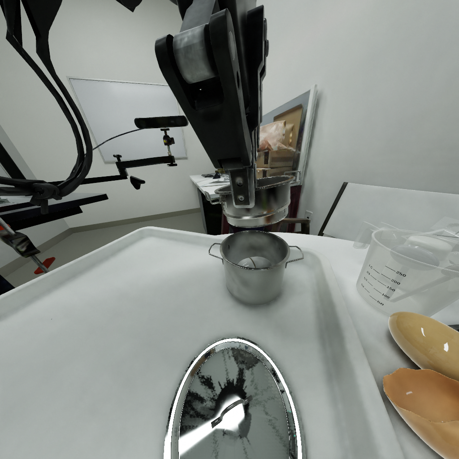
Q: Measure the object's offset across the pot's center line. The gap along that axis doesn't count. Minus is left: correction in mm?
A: -2.6 mm
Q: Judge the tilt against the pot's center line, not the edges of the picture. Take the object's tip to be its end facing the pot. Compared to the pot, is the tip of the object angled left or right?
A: Right.
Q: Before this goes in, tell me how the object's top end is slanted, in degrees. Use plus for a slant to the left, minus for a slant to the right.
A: +7°
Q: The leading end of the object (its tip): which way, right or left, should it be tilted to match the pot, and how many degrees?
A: Left, 7°
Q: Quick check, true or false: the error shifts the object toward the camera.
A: False
